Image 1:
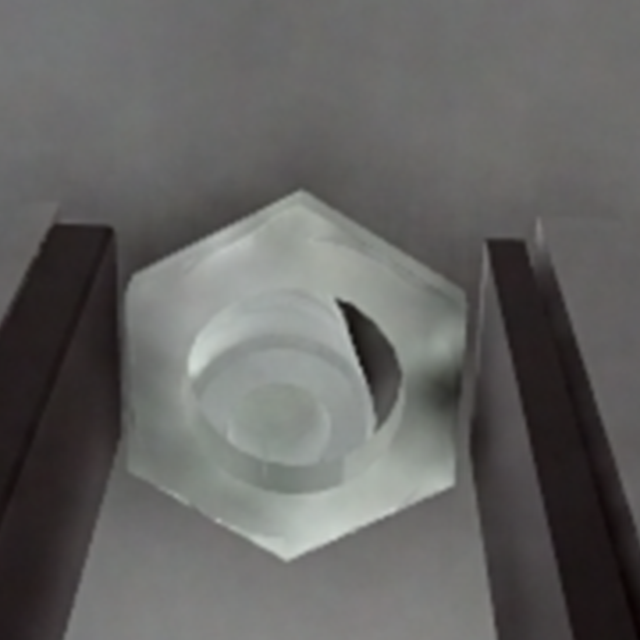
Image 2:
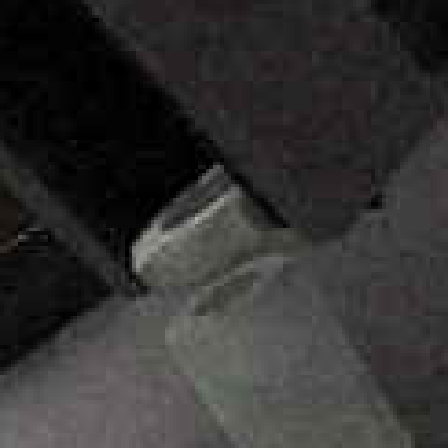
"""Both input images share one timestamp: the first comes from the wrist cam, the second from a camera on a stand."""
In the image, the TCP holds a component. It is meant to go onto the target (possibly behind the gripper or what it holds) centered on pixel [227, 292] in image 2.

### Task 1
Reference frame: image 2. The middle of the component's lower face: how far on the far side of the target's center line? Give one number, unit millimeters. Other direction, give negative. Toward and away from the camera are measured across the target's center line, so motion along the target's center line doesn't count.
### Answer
2
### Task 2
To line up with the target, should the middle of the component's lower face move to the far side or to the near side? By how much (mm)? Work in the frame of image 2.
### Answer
2 mm to the near side
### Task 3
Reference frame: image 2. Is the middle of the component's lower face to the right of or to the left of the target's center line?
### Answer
right
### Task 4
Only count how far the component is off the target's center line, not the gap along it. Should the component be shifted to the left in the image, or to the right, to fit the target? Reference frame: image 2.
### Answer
It should be shifted to the left.
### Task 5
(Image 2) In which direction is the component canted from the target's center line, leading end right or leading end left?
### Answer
right
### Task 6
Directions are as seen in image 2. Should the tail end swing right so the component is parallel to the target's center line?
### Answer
yes
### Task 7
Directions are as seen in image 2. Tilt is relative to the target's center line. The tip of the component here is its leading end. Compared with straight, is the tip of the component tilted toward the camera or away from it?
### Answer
The tip is tilted 3° toward the camera.
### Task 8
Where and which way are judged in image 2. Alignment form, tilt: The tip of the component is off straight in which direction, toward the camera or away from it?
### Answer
The tip is off straight by 3° toward the camera.
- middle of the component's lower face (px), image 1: [295, 368]
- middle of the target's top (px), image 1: [279, 432]
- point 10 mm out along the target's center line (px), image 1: [290, 499]
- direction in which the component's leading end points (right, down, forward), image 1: [0.02, -0.35, 0.93]
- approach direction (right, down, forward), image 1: [-0.09, -0.28, 0.96]
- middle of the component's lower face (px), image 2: [253, 219]
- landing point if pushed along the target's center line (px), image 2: [275, 254]
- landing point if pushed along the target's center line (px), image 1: [292, 351]
